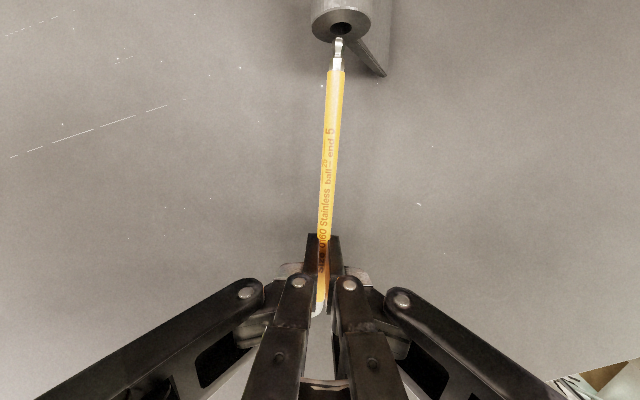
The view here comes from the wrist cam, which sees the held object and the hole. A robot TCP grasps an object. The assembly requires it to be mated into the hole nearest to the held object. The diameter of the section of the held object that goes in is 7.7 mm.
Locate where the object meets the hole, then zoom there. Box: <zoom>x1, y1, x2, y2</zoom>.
<zoom>280, 20, 400, 140</zoom>
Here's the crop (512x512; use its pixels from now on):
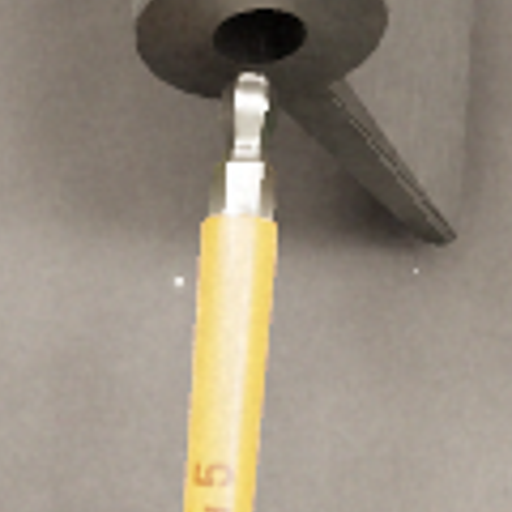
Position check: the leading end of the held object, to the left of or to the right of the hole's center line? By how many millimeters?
left, 0.7 mm
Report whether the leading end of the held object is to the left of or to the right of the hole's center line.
left
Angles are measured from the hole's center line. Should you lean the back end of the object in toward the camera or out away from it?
toward
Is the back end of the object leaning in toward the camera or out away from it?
away
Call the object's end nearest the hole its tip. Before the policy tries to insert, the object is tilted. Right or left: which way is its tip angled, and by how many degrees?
Right, 4.8 degrees
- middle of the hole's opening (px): (259, 37)
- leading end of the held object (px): (251, 81)
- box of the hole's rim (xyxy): [212, 8, 306, 63]
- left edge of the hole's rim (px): (211, 40)
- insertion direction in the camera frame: [-0.01, -0.97, -0.25]
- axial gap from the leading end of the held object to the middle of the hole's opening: 2.5 mm
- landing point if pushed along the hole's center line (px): (251, 50)
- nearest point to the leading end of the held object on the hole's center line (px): (258, 69)
